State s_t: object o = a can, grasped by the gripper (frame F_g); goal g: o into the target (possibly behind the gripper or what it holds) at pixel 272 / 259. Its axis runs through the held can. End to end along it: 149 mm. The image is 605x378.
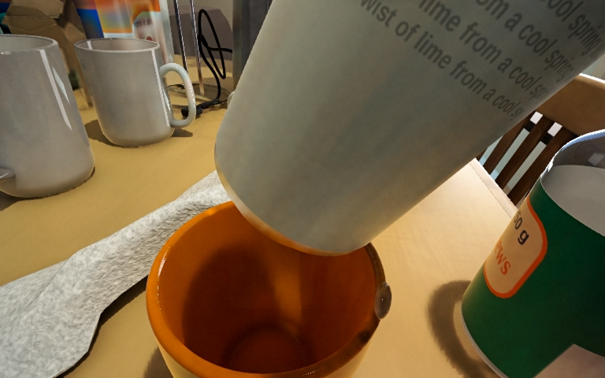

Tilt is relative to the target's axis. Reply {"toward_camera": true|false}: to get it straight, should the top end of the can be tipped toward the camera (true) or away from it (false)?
{"toward_camera": false}
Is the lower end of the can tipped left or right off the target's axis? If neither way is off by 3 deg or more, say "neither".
Left
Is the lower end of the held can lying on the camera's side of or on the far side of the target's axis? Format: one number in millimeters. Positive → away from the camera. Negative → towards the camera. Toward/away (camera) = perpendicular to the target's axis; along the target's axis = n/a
5.3
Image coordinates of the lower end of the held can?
[290, 190]
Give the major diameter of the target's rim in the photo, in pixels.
219 px
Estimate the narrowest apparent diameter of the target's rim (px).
174 px
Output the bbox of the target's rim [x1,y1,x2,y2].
[158, 198, 375, 372]
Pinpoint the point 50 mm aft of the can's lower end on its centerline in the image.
[391, 58]
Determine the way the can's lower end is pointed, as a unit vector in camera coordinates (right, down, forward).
[-0.49, 0.62, 0.61]
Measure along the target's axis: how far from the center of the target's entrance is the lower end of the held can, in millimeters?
28.7 mm
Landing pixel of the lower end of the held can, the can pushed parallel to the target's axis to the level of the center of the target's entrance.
[286, 250]
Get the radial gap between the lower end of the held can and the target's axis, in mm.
7.6 mm
